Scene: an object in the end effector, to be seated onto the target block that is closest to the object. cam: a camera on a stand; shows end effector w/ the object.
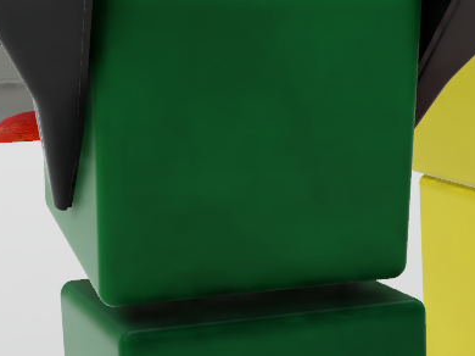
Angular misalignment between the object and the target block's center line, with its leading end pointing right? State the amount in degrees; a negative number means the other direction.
-3.4
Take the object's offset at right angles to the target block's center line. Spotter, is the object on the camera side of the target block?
No
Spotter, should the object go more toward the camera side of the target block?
Yes
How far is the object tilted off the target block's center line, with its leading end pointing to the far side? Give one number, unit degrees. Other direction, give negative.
10.4
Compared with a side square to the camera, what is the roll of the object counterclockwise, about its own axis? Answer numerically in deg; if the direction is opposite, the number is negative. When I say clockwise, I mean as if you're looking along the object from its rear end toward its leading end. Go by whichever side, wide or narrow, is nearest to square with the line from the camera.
15.7
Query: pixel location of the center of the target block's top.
[232, 287]
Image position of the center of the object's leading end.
[217, 244]
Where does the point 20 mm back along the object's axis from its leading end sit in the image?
[217, 128]
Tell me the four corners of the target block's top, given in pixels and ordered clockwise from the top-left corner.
[58, 278], [320, 250], [427, 297], [121, 333]
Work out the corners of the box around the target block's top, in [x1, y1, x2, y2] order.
[58, 250, 427, 333]
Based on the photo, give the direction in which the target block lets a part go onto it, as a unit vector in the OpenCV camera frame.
[0.05, 0.97, 0.23]
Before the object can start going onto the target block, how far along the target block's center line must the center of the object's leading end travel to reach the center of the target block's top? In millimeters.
7 mm
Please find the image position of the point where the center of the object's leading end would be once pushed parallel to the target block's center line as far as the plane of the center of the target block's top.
[219, 282]
